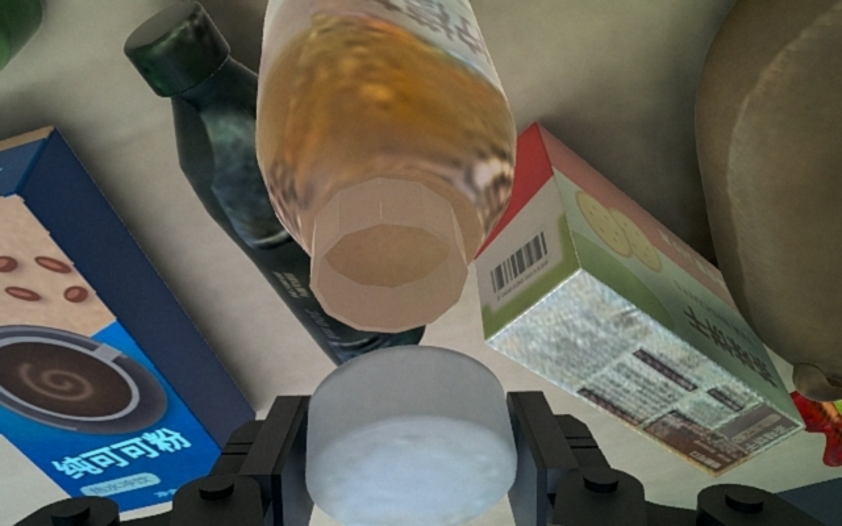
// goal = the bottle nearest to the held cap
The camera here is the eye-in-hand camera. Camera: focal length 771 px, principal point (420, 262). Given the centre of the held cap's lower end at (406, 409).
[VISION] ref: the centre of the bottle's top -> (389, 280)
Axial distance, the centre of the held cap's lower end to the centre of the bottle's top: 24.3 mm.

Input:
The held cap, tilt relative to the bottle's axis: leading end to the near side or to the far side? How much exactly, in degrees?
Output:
near side, 0.4 deg
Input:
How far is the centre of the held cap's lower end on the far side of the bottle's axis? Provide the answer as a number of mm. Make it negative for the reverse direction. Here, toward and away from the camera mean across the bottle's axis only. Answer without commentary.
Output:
13
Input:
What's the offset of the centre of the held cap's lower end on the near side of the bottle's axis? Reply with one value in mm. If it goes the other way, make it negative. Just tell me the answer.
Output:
-13
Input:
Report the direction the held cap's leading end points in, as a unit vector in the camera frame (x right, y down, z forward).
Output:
[-0.08, -0.67, 0.74]
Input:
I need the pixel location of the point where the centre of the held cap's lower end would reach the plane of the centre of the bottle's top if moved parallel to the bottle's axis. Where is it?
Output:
(401, 320)
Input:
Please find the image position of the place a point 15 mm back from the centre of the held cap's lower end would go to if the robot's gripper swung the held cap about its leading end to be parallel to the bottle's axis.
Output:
(411, 475)
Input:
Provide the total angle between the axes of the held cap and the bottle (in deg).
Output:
1.0 deg
